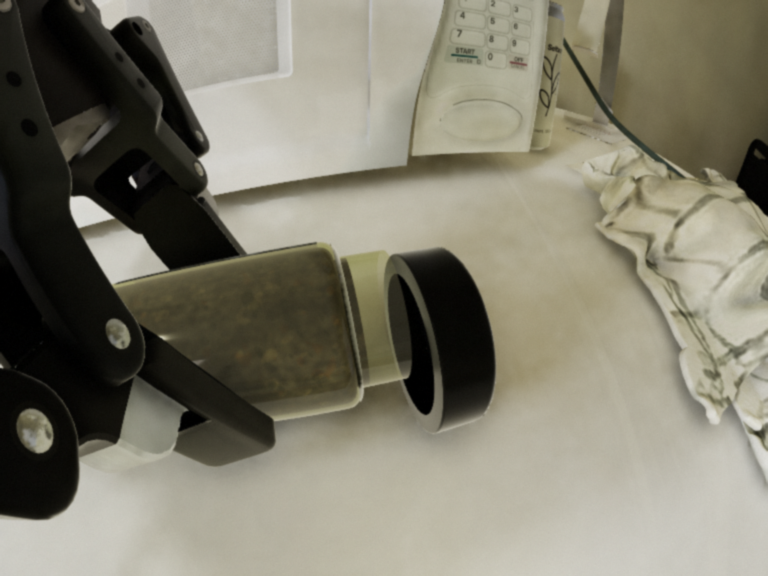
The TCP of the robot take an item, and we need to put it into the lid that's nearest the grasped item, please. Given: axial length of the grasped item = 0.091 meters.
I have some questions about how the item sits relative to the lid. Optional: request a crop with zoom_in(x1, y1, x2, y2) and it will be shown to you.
zoom_in(80, 140, 480, 540)
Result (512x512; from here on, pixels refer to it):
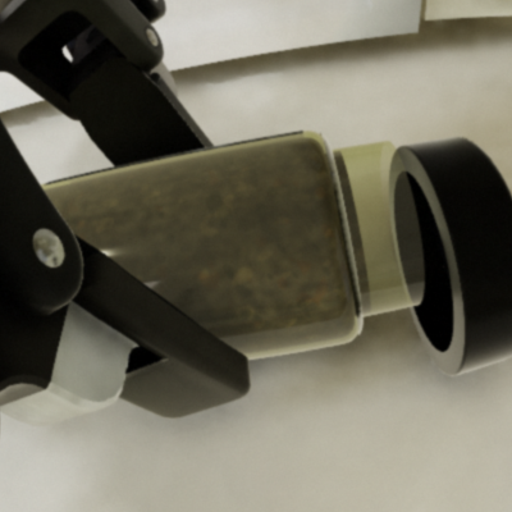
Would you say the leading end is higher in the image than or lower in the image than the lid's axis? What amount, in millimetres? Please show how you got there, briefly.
Leading end at x=399, y=223, lid at x=419, y=262
Gap along the axis ≈ 0.5 mm
Pushed straight in, it lands at x=401, y=222
Its miss has a component of 42.3 px up in the image
Scale that way ≈ 5.03 px/mm
Offset = 42.3 / 5.03 = 8.4 mm
Answer: Higher, 8.4 mm
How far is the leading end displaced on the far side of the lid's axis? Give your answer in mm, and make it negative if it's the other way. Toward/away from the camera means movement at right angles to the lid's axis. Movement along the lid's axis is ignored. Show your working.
Leading end at x=399, y=223, lid at x=419, y=262
Gap along the axis ≈ 0.5 mm
Pushed straight in, it lands at x=401, y=222
Its miss has a component of 8.7 px away from the camera
Scale that way ≈ 1.12 px/mm
Offset = 8.7 / 1.12 = 7.8 mm
Answer: 7.8
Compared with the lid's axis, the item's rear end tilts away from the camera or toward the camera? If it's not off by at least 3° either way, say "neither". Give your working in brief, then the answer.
Leading end at x=399, y=223
50 mm back along its center line: x=166, y=263
If it were straight, that would be at x=165, y=266
The difference has a component of 1.9 px away from the camera
At about 1.59 px/mm, that's 1.9 / 1.59 = 1.2 mm
Its rear end leans asin(1.2 / 50) = 1° that way, so its leading end points toward the camera
Answer: neither
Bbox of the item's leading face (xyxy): [380, 140, 424, 304]
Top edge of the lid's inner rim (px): x=400, y=172
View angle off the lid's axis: 77°
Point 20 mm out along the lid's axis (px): x=314, y=284
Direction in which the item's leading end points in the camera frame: [0.97, -0.17, 0.17]
